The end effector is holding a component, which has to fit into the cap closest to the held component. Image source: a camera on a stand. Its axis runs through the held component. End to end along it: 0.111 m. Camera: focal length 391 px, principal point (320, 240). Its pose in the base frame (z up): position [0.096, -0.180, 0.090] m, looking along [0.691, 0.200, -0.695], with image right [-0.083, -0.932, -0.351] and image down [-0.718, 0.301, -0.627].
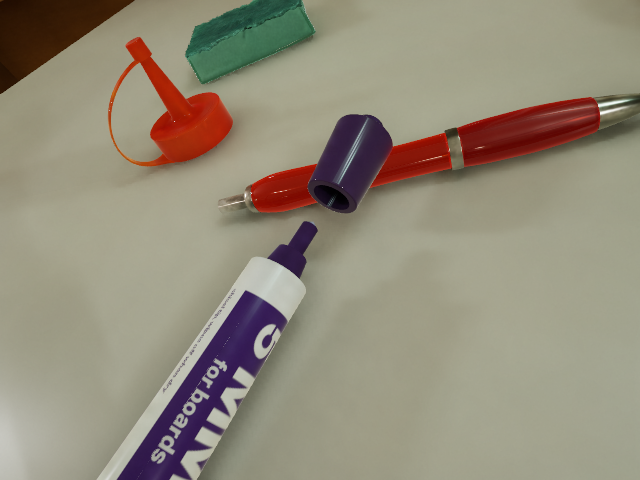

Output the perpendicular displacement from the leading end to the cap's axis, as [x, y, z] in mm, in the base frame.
[-2.0, -2.4, 1.8]
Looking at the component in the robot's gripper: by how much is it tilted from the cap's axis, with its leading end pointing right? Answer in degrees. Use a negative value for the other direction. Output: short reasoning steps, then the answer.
Leading end at (313, 221)
50 mm back along its center line: (209, 383)
If it were straight, that would be at (221, 390)
The difference has a component of 13.2 px left
At about 4.26 px/mm, that's 13.2 / 4.26 = 3.1 mm
Its back end leans asin(3.1 / 50) = 4° that way, so its leading end points right
So: 4
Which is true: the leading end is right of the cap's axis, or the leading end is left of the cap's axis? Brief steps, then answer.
Leading end at (313, 221), cap at (331, 197)
Gap along the axis ≈ 7.8 mm
Pushed straight in, it lands at (325, 200)
Its miss has a component of 4.3 px left
Scale that way ≈ 3.46 px/mm
Offset = 4.3 / 3.46 = 1.2 mm
So: Left
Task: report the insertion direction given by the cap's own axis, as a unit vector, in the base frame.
[0.81, -0.58, 0.11]
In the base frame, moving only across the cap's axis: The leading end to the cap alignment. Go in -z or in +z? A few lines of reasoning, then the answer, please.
Move right ≈ 1.3 mm, along [-0.39, -0.67, -0.63]
Move away from the camera ≈ -3.4 mm, along [0.44, 0.46, -0.77]
z: 1.3 × -0.63 + -3.4 × -0.77 = 1.8 mm
So: +z
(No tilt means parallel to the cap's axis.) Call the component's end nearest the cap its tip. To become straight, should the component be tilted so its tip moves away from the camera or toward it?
It should be tilted so its tip moves toward the camera.
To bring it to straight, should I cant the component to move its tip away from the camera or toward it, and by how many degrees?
Tip toward the camera, 5°
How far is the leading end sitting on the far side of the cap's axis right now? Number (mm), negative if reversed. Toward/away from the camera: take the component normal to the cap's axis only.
3.4
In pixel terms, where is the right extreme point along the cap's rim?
(348, 207)
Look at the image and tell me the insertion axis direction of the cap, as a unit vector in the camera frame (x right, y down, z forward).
[0.44, -0.82, 0.36]
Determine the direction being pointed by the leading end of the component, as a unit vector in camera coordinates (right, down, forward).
[0.47, -0.77, 0.43]
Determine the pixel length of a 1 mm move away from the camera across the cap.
1.6
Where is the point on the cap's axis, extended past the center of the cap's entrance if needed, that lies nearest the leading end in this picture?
(319, 219)
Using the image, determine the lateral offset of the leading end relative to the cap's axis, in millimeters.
3.6 mm
